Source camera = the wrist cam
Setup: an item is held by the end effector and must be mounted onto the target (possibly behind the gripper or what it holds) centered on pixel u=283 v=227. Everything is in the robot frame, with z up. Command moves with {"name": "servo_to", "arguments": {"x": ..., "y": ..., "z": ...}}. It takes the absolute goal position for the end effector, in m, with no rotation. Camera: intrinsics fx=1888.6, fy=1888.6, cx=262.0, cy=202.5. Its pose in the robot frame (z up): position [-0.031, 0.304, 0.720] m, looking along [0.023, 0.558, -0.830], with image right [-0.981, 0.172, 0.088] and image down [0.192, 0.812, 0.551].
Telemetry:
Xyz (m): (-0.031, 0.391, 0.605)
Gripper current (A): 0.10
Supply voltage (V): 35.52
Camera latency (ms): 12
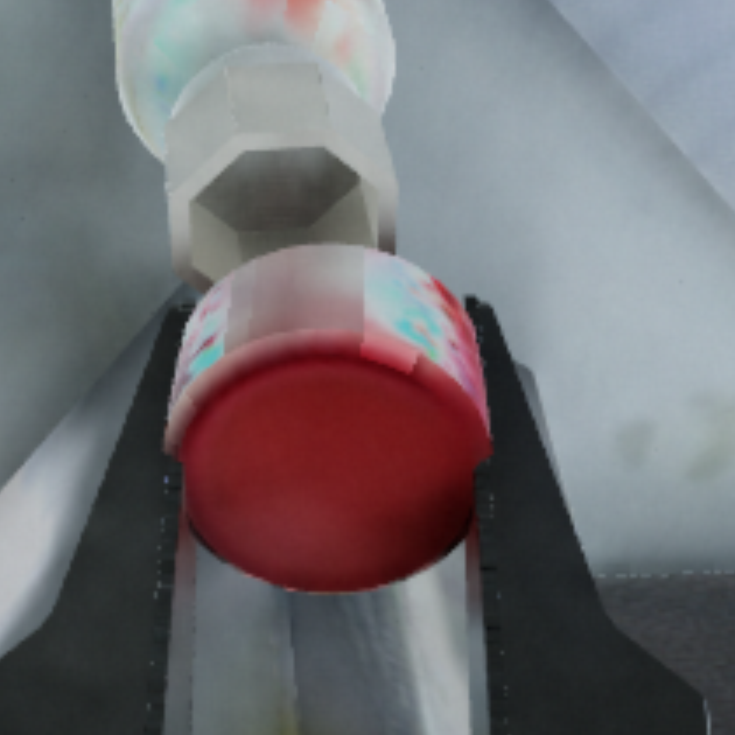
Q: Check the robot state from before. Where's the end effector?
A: (-0.031, 0.391, 0.605)
